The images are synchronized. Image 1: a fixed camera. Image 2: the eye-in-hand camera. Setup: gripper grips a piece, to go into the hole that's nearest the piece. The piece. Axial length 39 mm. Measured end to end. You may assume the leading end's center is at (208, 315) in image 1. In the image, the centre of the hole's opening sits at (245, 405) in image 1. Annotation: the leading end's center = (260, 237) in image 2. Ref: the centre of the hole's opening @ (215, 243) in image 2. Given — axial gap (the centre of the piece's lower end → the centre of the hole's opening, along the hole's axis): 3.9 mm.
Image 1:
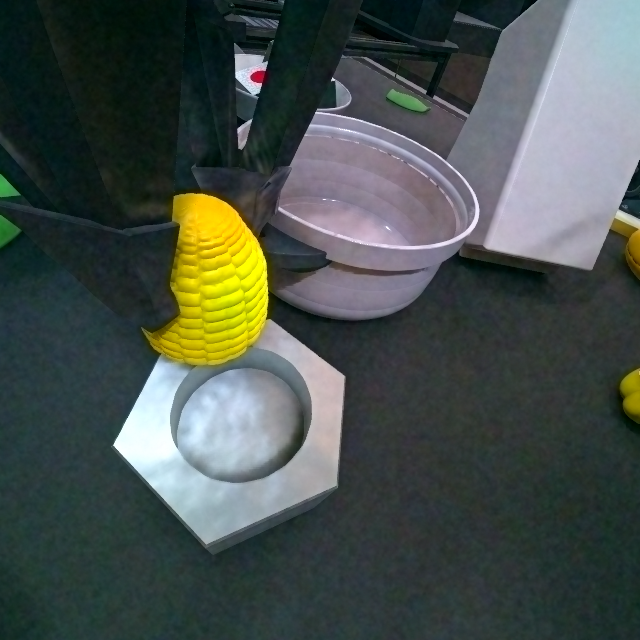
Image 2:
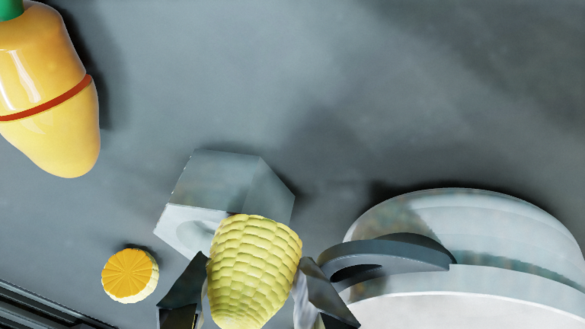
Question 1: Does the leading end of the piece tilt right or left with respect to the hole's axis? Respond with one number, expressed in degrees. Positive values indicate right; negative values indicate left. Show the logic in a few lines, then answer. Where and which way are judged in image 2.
Leading end at (260, 237)
30 mm back along its center line: (241, 307)
If it were straight, that would be at (240, 306)
The difference has a component of 0.5 px right
At about 2.66 px/mm, that's 0.5 / 2.66 = 0.2 mm
Its back end leans asin(0.2 / 30) = 0° that way
Final answer: 0
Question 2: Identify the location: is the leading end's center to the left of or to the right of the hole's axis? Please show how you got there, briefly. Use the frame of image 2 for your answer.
Leading end at (260, 237), hole at (215, 243)
Gap along the axis ≈ 3.9 mm
Pushed straight in, it lands at (262, 230)
Its miss has a component of 40.6 px right
Scale that way ≈ 2.21 px/mm
Offset = 40.6 / 2.21 = 18.4 mm
Final answer: right
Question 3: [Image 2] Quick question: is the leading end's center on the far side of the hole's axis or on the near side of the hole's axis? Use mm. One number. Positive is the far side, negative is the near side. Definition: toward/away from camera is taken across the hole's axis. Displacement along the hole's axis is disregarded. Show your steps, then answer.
Image 2: leading end at (260, 237), hole at (215, 243)
Image 1: leading end at (208, 315), hole at (245, 405)
Let g be the gap along the axis, d the offset away from image 2's camera, and s the offset to the right in image 2
s ≈ 18.4 mm
In image 2 it looks -7.8 mm out along the axis: 0.9 g + 0.44 d - 0.02 s = -7.8
In image 1 it looks -13.3 mm across the axis (right is positive): 0.88 d + 0.47 s = -13.3
Solving: g = 3.9 mm, d = -24.9 mm
Final answer: -24.9
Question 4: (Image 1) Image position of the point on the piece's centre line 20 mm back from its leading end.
(204, 268)
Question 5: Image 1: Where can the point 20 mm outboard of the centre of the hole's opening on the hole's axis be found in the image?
(247, 370)
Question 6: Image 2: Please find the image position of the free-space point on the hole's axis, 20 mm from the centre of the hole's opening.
(201, 282)
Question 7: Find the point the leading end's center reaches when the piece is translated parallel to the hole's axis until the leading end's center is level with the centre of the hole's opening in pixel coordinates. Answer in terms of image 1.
(208, 322)
